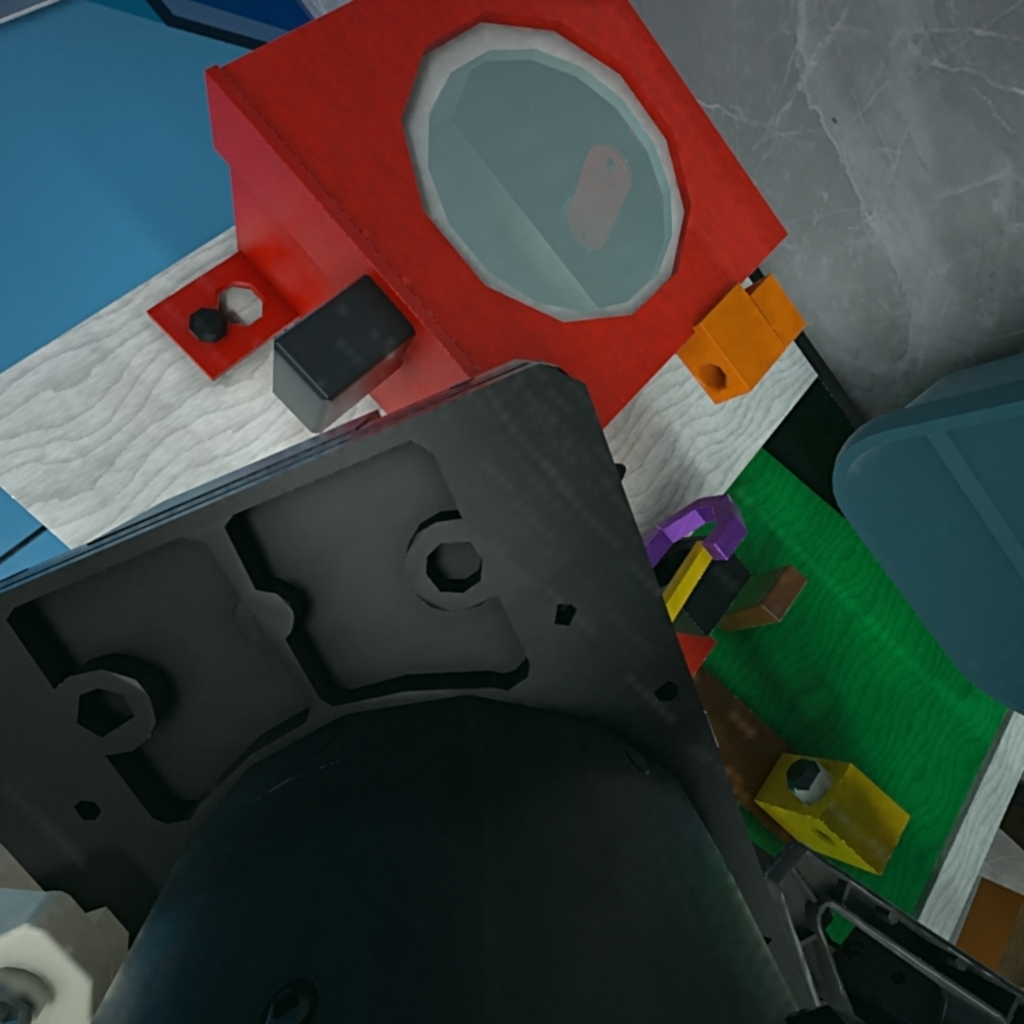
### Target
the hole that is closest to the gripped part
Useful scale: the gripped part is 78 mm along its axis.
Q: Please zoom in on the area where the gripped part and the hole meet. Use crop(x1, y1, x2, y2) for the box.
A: crop(590, 330, 750, 490)
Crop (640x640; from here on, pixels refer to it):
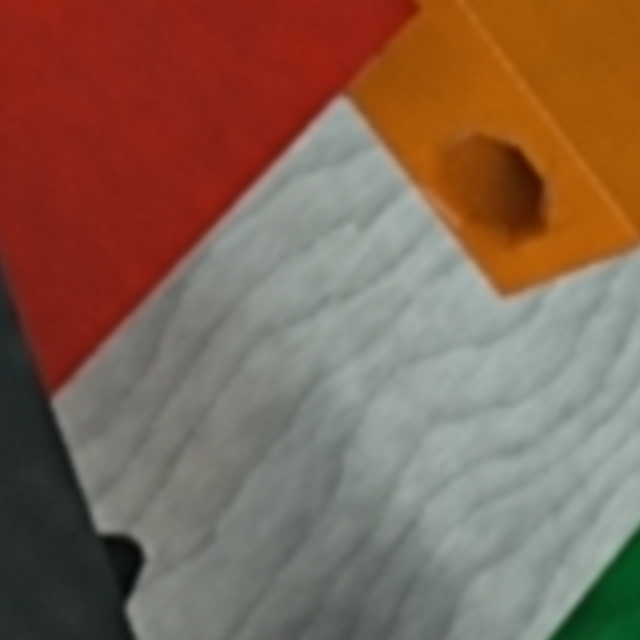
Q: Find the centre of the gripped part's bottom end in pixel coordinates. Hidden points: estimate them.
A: [132, 550]
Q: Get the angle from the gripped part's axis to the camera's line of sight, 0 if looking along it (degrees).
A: 54
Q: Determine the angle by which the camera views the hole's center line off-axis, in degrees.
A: 49
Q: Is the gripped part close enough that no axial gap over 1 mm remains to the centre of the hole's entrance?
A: No
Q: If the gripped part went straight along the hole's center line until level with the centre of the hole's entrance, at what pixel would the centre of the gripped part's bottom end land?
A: [461, 187]
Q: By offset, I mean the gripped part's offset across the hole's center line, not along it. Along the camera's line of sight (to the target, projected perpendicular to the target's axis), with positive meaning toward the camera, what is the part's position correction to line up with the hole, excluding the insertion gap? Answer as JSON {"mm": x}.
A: {"mm": 1.7}
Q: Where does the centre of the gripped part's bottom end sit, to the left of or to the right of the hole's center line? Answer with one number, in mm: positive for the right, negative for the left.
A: -1.7
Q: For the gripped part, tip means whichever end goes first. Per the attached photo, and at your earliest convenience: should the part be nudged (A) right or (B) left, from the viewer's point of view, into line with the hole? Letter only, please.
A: A
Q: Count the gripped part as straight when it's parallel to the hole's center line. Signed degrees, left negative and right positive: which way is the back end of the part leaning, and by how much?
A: -12°
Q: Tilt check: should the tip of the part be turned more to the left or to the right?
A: left
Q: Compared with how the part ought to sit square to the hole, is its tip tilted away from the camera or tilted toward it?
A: Away from the camera
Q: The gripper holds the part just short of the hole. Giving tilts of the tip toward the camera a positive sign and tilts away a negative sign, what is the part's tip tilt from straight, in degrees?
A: -7°
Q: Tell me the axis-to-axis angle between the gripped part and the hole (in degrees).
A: 14
